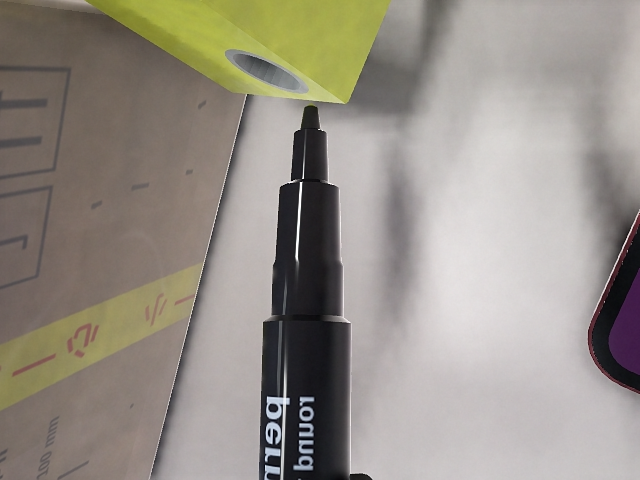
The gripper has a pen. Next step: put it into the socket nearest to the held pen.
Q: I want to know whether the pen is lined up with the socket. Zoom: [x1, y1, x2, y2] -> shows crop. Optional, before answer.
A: [160, 0, 470, 310]
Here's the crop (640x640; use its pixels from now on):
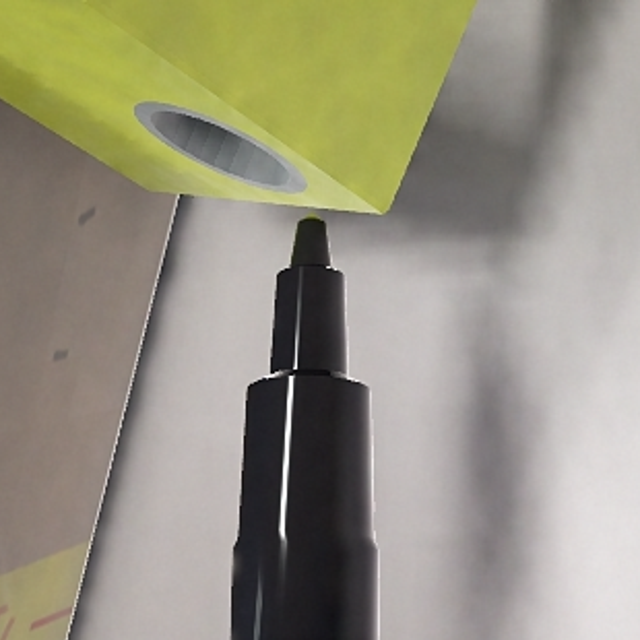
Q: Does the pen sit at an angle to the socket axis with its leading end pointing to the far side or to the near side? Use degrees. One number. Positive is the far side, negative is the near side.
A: 9
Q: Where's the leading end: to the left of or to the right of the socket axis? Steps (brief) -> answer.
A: Leading end at (312, 212), socket at (220, 149)
Gap along the axis ≈ 2.0 mm
Pushed straight in, it lands at (321, 190)
Its miss has a component of 108.6 px right
Scale that way ≈ 12.29 px/mm
Offset = 108.6 / 12.29 = 8.8 mm
Final answer: Right
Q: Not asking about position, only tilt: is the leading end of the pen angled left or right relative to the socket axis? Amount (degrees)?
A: 21 degrees left
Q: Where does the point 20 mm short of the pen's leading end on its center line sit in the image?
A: (307, 451)
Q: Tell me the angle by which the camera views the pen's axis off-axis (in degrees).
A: 69
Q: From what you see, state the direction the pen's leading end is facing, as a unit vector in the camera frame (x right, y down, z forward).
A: [0.01, -0.99, 0.17]
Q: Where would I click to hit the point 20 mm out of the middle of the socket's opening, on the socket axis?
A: (124, 372)
